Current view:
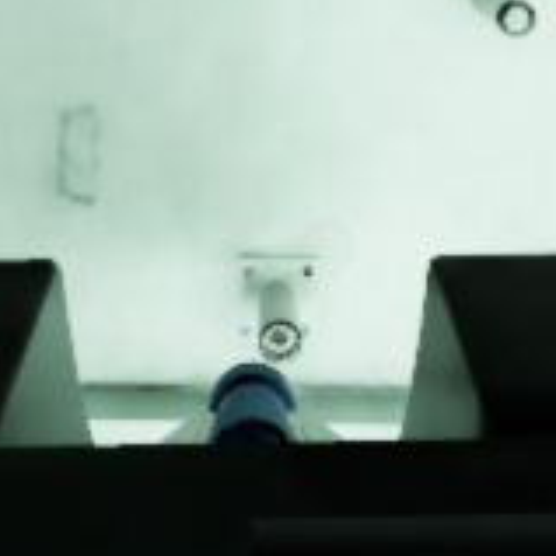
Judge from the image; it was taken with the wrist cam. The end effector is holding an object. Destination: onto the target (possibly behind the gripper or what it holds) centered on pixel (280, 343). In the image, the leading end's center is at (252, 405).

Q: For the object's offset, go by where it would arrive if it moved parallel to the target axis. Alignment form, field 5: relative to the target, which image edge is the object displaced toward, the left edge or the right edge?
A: Left edge
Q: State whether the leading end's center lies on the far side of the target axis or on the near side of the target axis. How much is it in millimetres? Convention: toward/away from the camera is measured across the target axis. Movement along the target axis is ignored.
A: Near side, 3 mm
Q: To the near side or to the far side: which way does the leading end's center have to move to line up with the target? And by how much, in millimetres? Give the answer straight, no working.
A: Far side, 3 mm
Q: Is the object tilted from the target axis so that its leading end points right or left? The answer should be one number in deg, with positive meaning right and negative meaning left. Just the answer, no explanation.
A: 1
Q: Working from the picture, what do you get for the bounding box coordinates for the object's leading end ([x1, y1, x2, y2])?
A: [208, 360, 295, 450]
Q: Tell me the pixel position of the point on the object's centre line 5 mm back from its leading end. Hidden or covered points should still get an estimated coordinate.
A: (251, 423)
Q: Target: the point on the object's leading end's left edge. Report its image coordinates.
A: (208, 408)
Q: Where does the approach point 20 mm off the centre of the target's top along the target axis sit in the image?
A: (287, 416)
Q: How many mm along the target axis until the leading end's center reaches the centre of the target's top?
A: 21 mm
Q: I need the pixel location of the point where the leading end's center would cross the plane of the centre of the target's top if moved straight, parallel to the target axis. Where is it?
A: (249, 329)
